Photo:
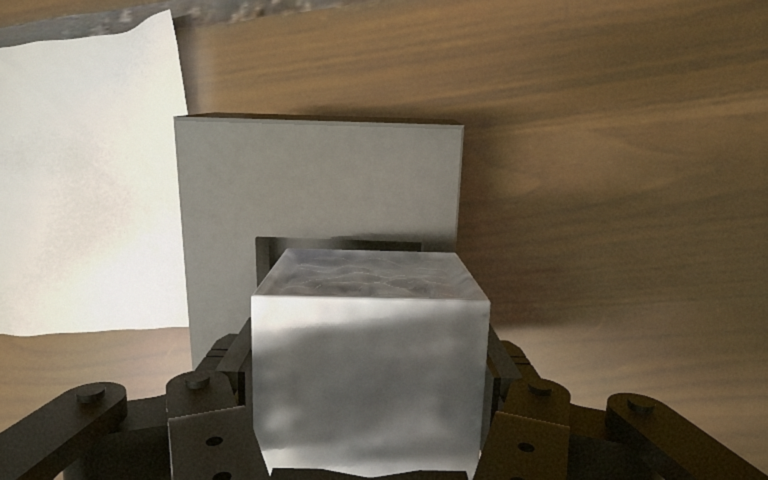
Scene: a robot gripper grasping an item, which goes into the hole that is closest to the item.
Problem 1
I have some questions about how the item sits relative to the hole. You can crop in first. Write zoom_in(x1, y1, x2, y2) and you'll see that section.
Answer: zoom_in(190, 80, 590, 480)
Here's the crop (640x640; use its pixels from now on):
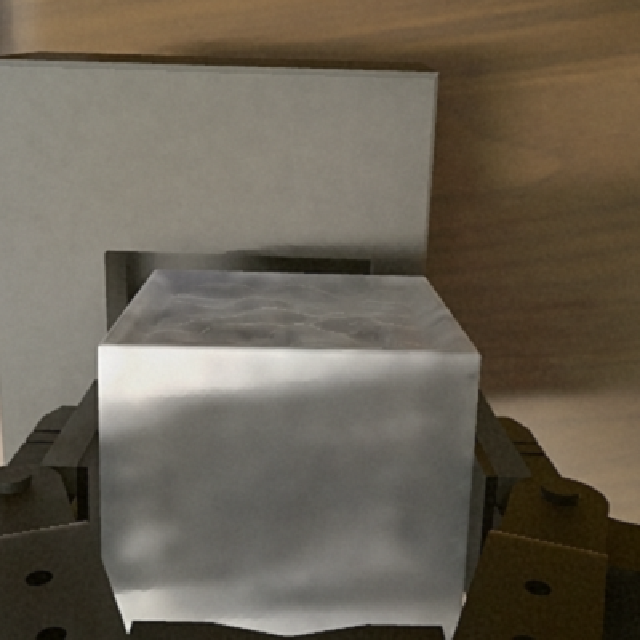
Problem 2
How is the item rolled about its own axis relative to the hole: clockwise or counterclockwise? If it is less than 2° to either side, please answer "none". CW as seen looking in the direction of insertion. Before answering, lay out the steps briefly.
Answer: Across its leading end, its midline runs from (154, 392) to (419, 398)
Matched to the hole, that would run from (154, 393) to (419, 398)
So it's rolled about 0°
Answer: none
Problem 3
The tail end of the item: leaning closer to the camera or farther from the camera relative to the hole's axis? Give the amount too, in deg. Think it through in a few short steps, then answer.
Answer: Leading end at (287, 395)
50 mm back along its center line: (285, 516)
If it were straight, that would be at (265, 539)
The difference has a component of 25.7 px closer to the camera
At about 5.99 px/mm, that's 25.7 / 5.99 = 4.3 mm
Its tail end leans asin(4.3 / 50) = 5° that way, so its leading end points farther from the camera
Answer: 5° closer
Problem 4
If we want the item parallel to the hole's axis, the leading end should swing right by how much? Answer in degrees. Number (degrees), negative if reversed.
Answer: 2
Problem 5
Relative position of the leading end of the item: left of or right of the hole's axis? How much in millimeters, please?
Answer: 10.9 mm right
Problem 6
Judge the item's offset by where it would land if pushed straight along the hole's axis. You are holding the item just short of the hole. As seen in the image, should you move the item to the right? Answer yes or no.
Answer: No
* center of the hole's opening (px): (237, 375)
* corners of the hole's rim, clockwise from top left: (104, 250), (374, 260), (362, 491), (112, 480)
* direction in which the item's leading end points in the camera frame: [-0.02, -0.19, 0.98]
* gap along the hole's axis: 8.2 mm
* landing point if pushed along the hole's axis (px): (289, 379)
